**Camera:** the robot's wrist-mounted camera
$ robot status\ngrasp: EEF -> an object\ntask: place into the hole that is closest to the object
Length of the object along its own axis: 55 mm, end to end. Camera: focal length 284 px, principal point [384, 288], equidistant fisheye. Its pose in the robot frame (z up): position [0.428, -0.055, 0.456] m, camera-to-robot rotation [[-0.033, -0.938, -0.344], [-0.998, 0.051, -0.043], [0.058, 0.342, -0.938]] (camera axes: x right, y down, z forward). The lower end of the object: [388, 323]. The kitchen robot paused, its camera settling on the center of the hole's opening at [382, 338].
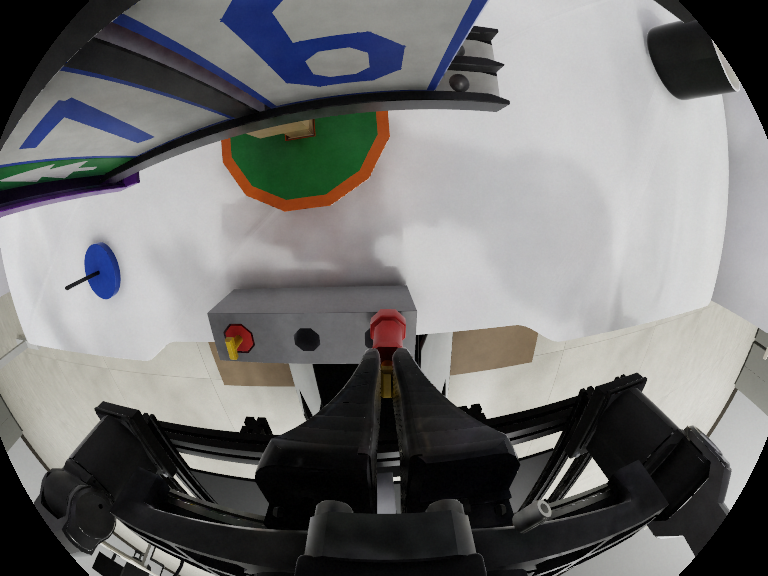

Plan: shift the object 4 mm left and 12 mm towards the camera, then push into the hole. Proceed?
Not yet. That move goes the wrong way. Tilt the object's tail end 4° right, pivoting on its leading end. Shift the object 4 mm left and 12 mm away from the camera. Then push it straight in.

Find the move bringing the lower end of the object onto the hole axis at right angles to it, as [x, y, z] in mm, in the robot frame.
[-12.7, 3.1, 0.0]

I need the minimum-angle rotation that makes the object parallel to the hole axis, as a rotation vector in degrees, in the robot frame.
[4, 0, 0]

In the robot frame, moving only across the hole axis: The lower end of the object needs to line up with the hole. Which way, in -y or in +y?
+y

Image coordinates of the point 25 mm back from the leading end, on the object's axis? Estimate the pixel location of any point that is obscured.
[387, 347]

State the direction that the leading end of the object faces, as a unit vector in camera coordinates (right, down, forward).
[0.02, -0.34, 0.94]

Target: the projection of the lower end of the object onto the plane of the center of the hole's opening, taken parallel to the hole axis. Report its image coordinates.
[387, 319]

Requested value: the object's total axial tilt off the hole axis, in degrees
4
